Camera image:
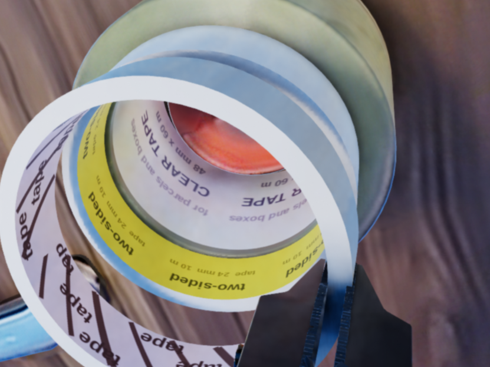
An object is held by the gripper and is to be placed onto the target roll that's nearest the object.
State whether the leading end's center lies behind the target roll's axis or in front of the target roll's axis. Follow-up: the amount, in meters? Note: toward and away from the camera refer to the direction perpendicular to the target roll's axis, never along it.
in front, 0.0010 m
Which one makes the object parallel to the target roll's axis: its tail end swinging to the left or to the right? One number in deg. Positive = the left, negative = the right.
-6
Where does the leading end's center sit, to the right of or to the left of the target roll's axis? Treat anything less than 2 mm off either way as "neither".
neither
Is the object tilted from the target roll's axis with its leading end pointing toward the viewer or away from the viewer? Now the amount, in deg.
away, 5 degrees
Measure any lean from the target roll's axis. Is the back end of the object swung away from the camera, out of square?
No
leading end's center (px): [184, 223]
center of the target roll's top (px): [199, 196]
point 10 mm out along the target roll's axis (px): [191, 213]
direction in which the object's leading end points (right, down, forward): [0.34, -0.39, 0.86]
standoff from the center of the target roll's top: 0.0175 m
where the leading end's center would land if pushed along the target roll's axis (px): [199, 193]
